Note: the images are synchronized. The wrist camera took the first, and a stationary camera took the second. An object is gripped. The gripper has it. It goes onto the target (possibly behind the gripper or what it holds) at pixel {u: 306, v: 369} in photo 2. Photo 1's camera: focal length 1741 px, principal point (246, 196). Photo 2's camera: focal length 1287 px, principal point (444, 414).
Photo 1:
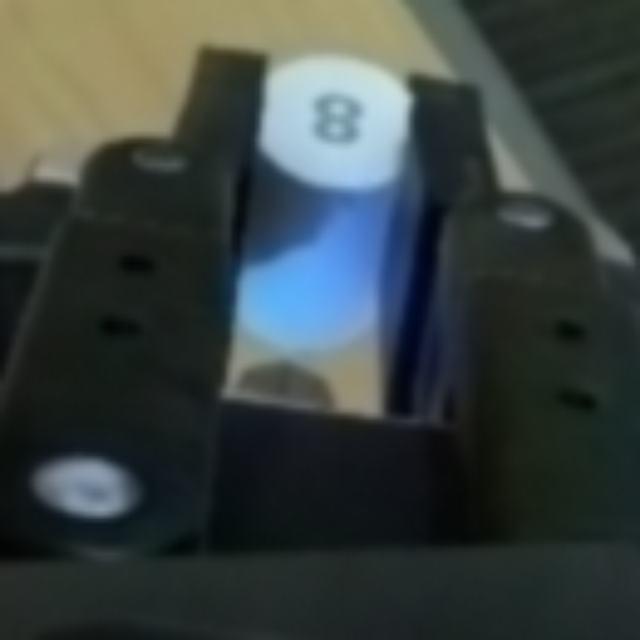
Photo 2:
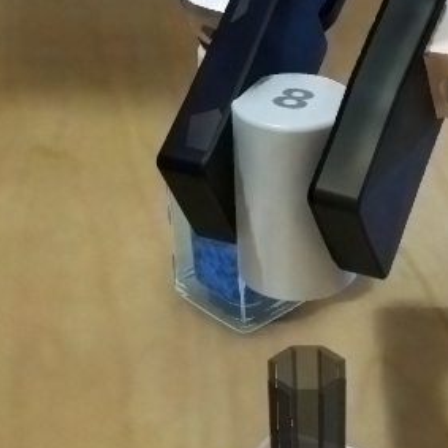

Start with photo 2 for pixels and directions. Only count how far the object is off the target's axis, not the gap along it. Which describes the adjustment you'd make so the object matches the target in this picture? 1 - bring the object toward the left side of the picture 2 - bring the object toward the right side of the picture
2

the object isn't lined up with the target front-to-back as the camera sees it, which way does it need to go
back, away from the camera

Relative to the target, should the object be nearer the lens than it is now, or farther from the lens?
Farther

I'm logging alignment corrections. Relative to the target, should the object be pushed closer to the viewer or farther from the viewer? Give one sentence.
It should be pushed farther from the viewer.
